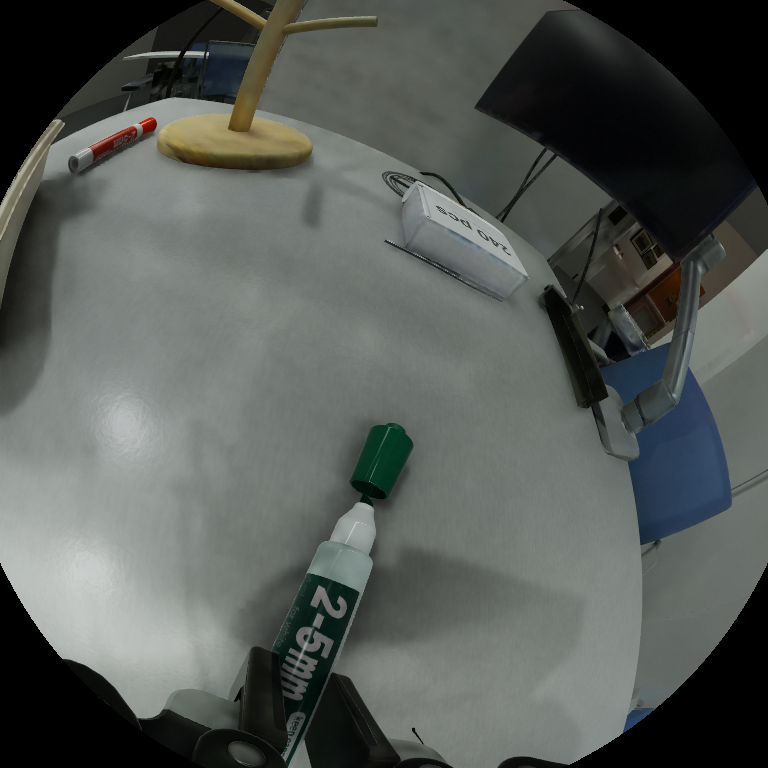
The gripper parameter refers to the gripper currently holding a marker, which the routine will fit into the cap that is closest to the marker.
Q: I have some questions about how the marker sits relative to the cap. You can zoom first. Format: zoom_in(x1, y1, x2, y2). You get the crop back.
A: zoom_in(300, 460, 420, 580)
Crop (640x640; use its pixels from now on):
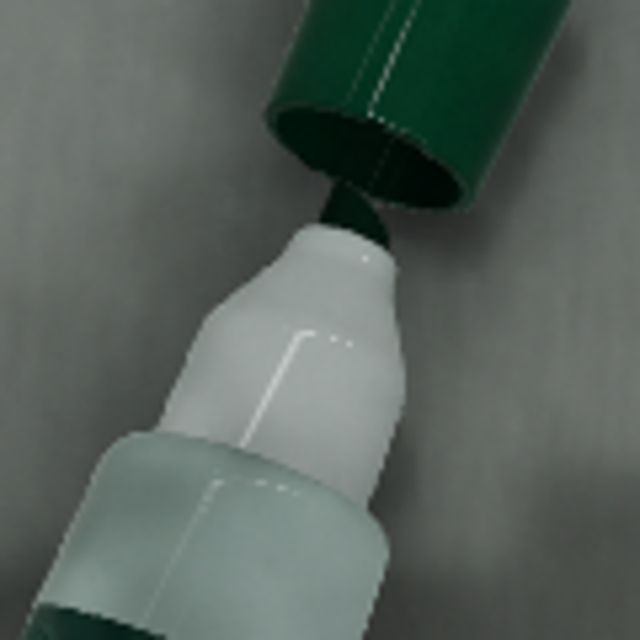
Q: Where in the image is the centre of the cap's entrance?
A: [367, 160]
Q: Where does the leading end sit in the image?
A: [354, 188]
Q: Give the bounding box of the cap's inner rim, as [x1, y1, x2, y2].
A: [275, 108, 461, 208]
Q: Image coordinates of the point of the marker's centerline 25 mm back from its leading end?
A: [216, 535]
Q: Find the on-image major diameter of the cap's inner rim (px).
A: 201 px
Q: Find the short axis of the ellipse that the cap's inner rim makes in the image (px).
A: 65 px
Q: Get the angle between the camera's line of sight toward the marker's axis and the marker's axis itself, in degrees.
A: 63.0°
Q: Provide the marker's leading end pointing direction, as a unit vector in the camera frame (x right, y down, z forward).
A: [0.28, -0.60, 0.75]
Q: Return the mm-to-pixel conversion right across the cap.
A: 15.0
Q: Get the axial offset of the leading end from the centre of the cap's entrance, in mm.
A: 3.1 mm
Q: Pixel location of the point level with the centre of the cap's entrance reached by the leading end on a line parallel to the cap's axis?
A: [372, 148]
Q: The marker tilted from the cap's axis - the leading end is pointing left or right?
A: Left
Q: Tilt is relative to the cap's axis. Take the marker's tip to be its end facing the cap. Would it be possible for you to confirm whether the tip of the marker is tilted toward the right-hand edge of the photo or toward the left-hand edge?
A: It is tilted toward the left-hand edge.
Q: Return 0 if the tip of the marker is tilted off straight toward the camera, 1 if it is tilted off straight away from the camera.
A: 1
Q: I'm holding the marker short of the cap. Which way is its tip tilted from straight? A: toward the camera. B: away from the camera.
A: B
